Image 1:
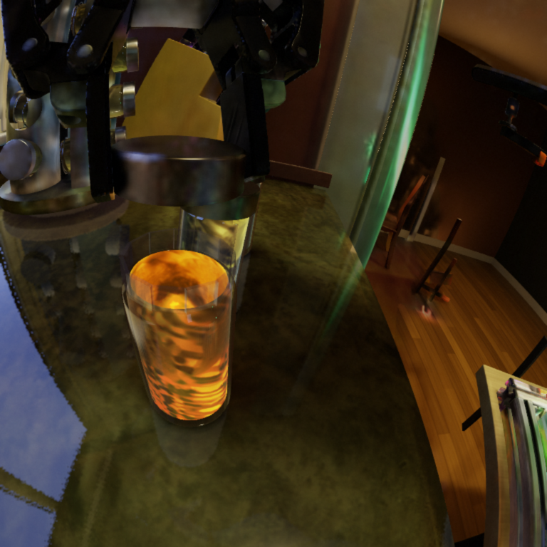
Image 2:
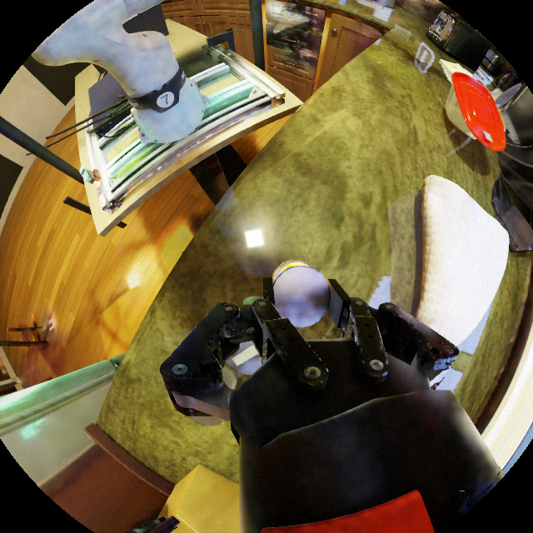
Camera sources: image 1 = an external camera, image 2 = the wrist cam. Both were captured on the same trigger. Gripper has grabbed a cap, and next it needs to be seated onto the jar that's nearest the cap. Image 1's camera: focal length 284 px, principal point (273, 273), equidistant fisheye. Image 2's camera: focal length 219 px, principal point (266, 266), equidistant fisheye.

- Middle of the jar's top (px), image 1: (178, 253)
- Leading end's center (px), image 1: (177, 182)
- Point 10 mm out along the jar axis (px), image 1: (179, 225)
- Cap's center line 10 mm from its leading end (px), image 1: (179, 152)
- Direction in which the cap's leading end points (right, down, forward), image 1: [-0.18, 0.82, 0.54]
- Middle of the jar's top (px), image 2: (297, 281)
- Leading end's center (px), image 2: (298, 295)
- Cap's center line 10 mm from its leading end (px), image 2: (300, 295)
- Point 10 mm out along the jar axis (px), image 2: (299, 281)
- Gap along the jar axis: 20.9 mm
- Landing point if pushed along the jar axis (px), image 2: (295, 294)
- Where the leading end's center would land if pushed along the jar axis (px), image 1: (174, 237)

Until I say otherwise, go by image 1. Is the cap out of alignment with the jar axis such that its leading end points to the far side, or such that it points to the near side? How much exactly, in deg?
0°

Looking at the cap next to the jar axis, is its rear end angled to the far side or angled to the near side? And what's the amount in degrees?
0°

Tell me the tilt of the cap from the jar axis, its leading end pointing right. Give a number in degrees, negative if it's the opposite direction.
+1

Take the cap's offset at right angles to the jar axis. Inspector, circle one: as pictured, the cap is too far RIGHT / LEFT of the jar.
Left

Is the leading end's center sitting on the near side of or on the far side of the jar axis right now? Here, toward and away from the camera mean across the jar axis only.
Far side

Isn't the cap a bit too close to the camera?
No
